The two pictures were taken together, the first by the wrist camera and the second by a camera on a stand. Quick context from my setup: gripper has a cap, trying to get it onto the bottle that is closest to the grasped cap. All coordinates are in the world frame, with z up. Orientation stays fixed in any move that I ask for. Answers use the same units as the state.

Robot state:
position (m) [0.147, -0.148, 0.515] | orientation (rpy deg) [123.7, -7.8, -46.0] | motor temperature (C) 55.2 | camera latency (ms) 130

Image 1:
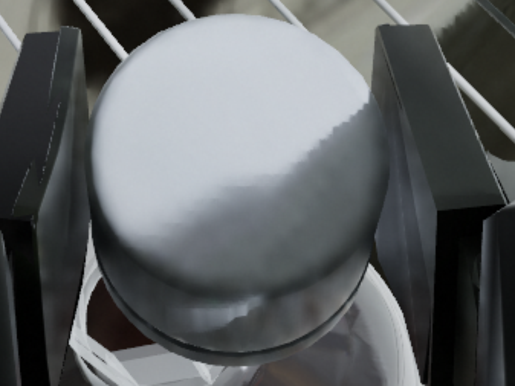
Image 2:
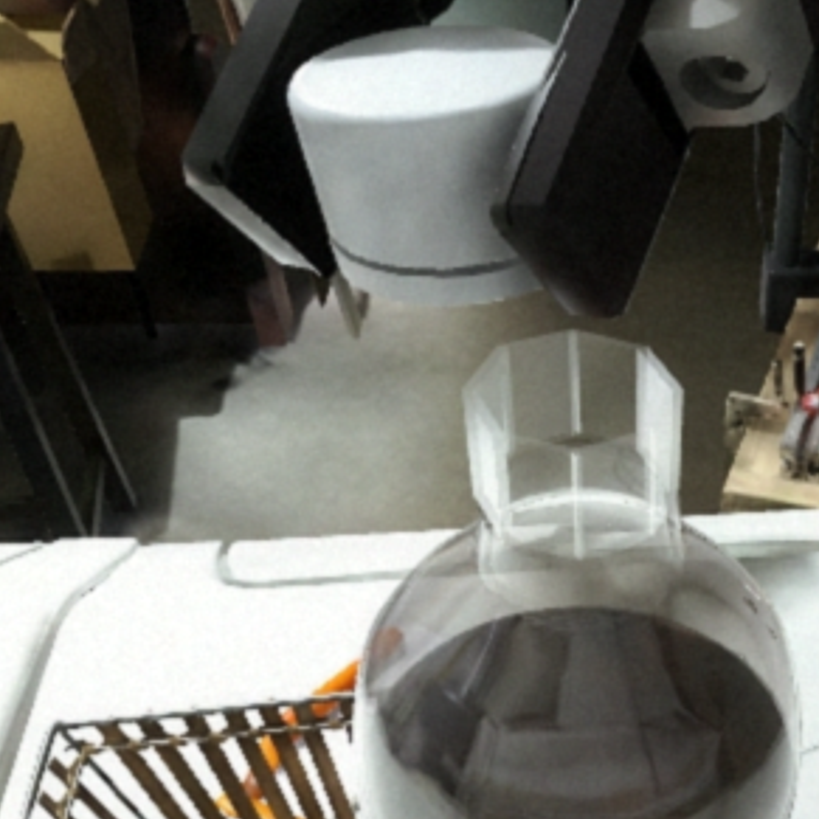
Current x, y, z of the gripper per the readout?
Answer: [0.147, -0.148, 0.515]
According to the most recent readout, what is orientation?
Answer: [123.7, -7.8, -46.0]
